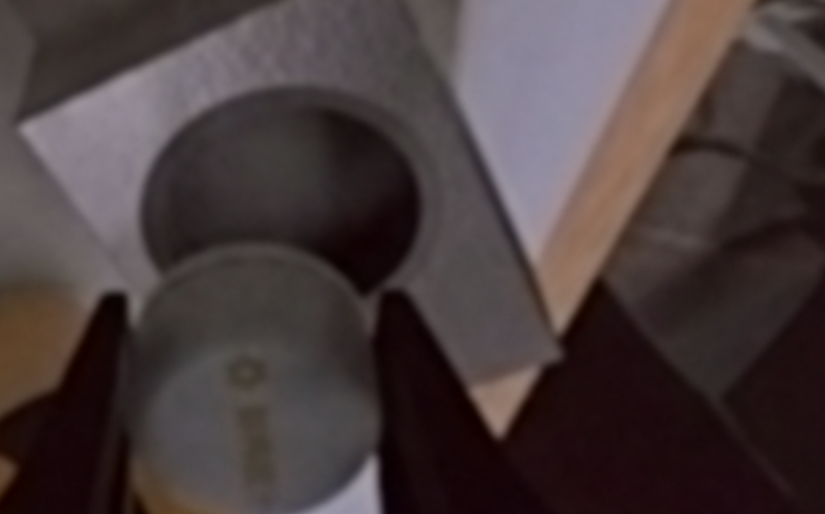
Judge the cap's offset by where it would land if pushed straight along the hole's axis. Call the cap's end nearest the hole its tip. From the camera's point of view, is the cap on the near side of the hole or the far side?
The far side.
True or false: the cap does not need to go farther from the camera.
True
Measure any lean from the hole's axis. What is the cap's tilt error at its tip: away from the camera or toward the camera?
The tip is off by 6° away from the camera.
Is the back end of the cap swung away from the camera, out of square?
No
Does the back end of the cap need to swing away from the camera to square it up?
Yes
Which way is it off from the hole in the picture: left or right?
Left
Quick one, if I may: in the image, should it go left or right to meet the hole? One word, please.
right
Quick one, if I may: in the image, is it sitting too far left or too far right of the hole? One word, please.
left
